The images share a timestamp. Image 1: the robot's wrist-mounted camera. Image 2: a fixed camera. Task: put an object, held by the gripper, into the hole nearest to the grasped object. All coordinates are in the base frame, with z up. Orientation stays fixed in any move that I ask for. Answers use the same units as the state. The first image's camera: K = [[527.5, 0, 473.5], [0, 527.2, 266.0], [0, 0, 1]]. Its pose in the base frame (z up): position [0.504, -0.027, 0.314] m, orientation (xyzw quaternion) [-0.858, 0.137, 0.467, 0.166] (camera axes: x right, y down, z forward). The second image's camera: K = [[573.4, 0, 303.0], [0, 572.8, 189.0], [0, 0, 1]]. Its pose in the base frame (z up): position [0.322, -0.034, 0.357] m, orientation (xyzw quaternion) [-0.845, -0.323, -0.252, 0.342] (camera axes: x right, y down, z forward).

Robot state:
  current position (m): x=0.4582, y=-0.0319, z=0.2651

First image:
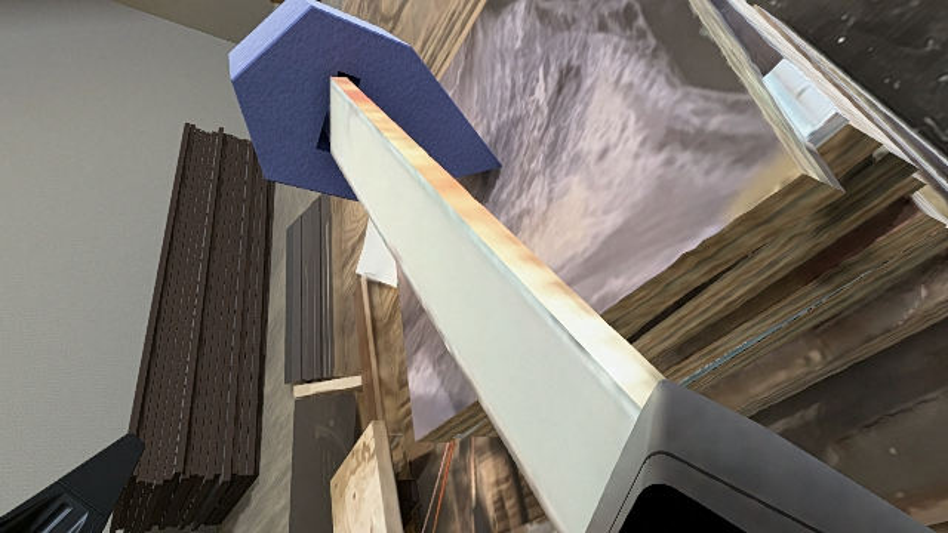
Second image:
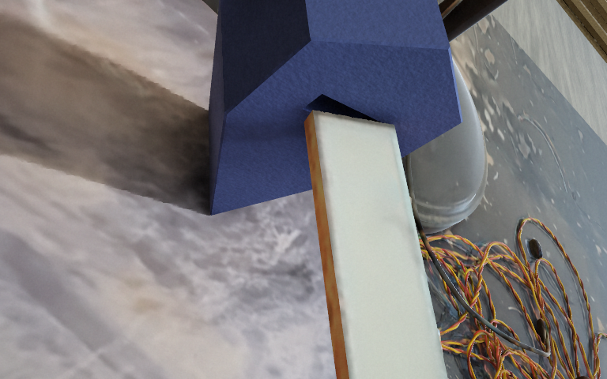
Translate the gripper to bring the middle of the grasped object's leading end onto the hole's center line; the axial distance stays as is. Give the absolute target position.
x=0.4584, y=-0.0318, z=0.2650
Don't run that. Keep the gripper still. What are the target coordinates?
x=0.4582, y=-0.0319, z=0.2651
